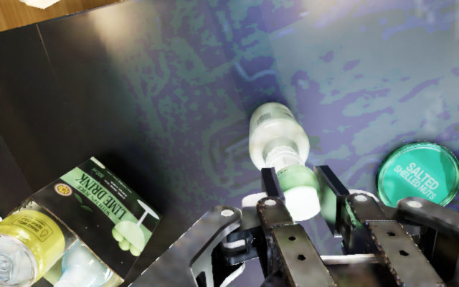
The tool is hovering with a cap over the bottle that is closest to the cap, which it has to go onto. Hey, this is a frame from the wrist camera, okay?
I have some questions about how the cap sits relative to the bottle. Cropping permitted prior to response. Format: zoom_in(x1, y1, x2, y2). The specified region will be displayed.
zoom_in(250, 120, 350, 220)
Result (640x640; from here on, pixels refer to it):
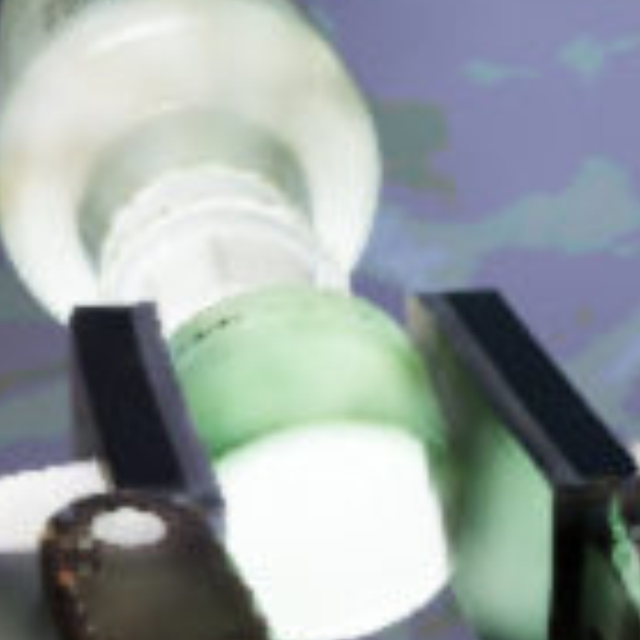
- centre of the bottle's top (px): x=242, y=387
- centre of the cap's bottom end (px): x=278, y=398
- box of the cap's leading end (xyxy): [139, 283, 419, 505]
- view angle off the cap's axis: 39 deg
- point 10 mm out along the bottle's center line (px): x=255, y=432
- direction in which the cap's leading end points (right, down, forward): [0.00, -0.50, 0.87]
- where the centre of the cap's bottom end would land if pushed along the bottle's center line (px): x=273, y=381

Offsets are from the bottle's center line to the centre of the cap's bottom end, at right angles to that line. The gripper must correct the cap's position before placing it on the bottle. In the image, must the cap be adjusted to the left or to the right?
To the left

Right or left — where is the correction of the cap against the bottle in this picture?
Left

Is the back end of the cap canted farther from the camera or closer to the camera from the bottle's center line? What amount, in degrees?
15 deg farther

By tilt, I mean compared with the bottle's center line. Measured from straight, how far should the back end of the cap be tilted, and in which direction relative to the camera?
15°, toward the camera
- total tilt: 15 deg
